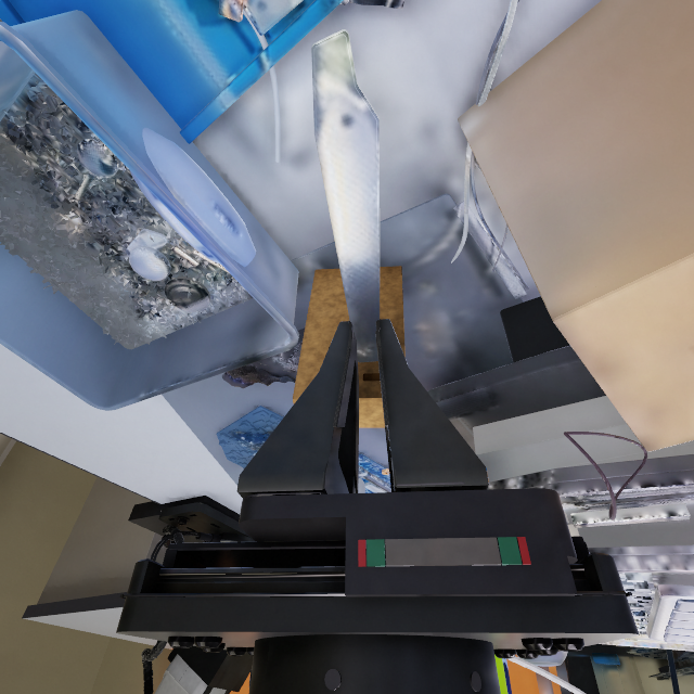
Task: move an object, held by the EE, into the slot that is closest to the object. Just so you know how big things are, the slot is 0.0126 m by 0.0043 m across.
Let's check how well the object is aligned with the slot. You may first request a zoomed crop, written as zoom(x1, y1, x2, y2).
zoom(270, 280, 420, 430)
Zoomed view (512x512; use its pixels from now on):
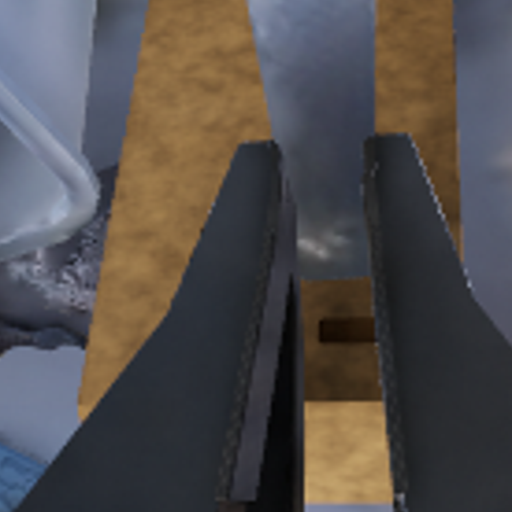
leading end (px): [338, 274]
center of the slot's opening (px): [366, 330]
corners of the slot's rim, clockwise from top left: [318, 318], [414, 317], [414, 343], [317, 344]
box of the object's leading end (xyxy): [299, 266, 376, 283]
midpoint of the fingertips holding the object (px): [329, 174]
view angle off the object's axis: 35.4 degrees
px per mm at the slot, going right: 7.7
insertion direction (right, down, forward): [0.10, 0.67, 0.74]
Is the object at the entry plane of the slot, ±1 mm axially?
no
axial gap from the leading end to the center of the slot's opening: 0.014 m
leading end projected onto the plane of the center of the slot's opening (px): [344, 343]
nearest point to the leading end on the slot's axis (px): [360, 262]
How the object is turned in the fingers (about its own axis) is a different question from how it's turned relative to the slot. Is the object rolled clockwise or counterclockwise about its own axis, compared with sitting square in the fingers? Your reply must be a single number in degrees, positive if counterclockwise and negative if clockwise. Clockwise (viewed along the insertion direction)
1.1
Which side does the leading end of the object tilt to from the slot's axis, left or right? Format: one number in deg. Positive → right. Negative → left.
-0.5
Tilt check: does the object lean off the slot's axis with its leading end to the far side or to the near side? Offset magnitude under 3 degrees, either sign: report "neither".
far side
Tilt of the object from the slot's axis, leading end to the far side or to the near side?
far side
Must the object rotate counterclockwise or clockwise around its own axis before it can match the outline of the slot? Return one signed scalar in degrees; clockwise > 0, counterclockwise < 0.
3.6
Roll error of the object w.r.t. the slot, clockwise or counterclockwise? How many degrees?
3.6 degrees counterclockwise
